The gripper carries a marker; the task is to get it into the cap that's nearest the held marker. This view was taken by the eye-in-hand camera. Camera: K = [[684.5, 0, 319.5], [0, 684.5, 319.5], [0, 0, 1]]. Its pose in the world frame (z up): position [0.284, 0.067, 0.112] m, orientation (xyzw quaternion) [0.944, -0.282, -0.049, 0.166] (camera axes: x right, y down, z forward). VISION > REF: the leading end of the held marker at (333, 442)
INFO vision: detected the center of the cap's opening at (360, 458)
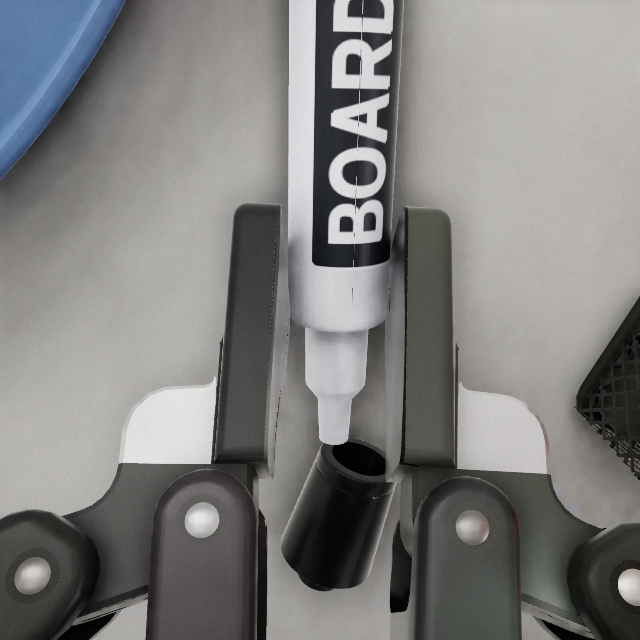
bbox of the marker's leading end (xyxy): [319, 435, 348, 449]
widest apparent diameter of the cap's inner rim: 59 px
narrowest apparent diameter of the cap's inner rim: 28 px
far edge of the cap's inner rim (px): (364, 445)
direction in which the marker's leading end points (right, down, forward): [-0.02, 0.94, 0.33]
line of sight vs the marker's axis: 61°
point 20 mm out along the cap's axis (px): (394, 363)
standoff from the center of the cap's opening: 3 mm
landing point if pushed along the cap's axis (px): (328, 457)
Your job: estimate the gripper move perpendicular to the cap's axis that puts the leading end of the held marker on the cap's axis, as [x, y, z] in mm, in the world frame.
[4.0, -4.8, -2.7]
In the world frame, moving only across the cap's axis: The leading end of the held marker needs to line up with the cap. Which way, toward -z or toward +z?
-z
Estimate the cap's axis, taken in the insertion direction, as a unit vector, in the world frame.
[-0.76, -0.64, 0.01]
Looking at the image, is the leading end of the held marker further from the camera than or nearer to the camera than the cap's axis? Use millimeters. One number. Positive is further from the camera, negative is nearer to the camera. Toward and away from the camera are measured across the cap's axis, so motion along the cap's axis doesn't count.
-4
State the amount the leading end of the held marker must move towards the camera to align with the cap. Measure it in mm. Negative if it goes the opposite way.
-4
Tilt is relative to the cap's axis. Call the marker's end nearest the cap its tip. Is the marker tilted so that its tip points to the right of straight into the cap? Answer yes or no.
yes
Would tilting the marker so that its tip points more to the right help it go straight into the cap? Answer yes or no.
no
